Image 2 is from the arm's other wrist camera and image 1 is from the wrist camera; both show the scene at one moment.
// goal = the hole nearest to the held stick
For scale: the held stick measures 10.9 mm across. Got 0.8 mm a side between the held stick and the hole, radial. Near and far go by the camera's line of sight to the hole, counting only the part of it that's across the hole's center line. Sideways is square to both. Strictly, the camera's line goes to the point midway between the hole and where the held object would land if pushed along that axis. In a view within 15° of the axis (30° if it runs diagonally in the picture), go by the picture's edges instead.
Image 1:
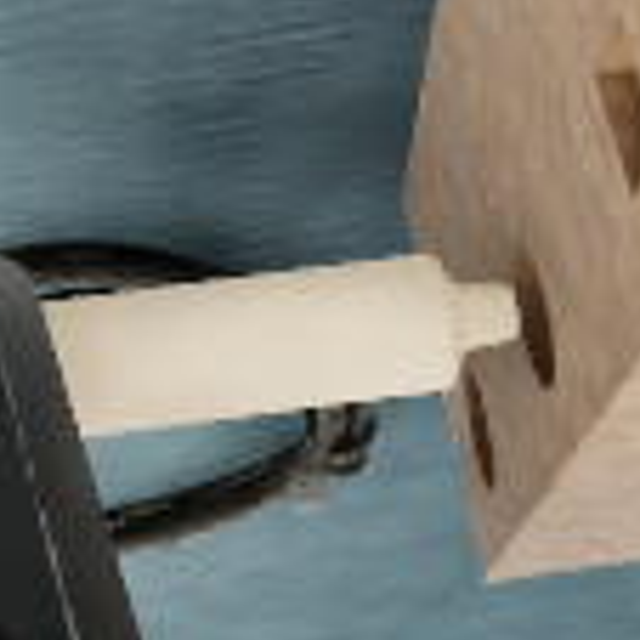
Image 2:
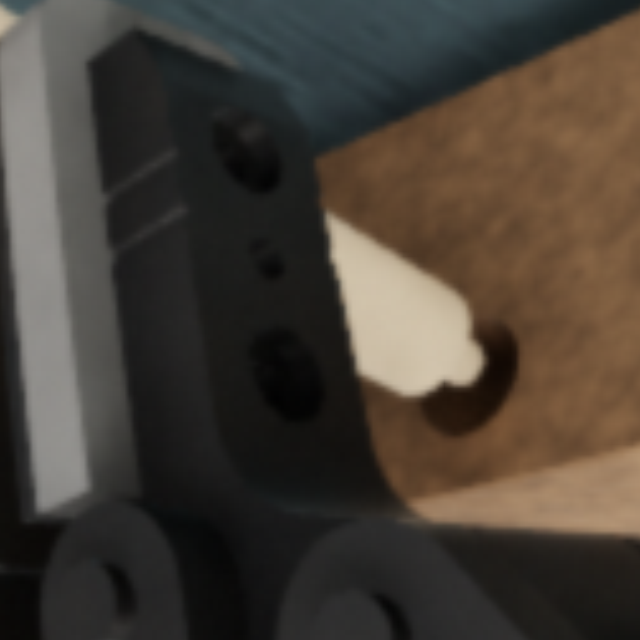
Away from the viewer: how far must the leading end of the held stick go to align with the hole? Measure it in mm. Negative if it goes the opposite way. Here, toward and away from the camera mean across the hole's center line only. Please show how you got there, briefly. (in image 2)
Image 2: leading end at (469, 366), hole at (468, 375)
Image 1: leading end at (514, 310), hole at (532, 312)
Let g be the gap along the axis, d the offset away from image 2's camera, and s the offset downward in image 2
s ≈ -0.9 mm
In image 2 it looks 0.3 mm out along the axis: 0.72 g + 0.69 d = 0.3
In image 1 it looks 1.4 mm out along the axis: 0.98 g + 0.19 d + 0.07 s = 1.4
Solving: g = 1.8 mm, d = -1.4 mm
So: 1.4

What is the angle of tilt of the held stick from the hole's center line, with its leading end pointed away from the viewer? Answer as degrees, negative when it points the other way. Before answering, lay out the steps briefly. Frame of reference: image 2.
If it were straight, the held stick would be seen about 46° from end-on
It's seen about 46° from end-on
Its back end leans 46 - 46 = 0°
So: 0

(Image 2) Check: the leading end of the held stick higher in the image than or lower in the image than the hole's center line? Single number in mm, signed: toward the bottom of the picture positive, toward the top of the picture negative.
-0.9
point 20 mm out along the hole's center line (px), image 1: (305, 344)
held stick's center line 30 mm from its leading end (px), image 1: (168, 354)
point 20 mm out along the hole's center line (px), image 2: (327, 300)
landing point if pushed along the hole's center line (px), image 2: (481, 372)
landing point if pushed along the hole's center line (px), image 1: (535, 307)

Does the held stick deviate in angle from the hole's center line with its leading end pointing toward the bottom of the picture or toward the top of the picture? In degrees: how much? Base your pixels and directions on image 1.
down, 1°
